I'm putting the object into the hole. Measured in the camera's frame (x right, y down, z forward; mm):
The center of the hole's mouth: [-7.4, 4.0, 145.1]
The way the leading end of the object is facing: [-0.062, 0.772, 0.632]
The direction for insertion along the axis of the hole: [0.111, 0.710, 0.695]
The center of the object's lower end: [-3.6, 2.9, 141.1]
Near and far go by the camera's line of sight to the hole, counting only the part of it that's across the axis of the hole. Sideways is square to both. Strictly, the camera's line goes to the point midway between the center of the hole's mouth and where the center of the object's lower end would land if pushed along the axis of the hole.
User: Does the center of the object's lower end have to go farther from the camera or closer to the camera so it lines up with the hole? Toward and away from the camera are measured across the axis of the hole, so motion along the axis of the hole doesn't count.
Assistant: farther
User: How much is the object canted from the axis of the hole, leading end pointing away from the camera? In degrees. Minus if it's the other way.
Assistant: -3
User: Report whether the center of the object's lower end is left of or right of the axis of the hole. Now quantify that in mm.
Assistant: 3.7 mm right
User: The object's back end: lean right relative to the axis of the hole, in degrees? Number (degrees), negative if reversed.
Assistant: 11
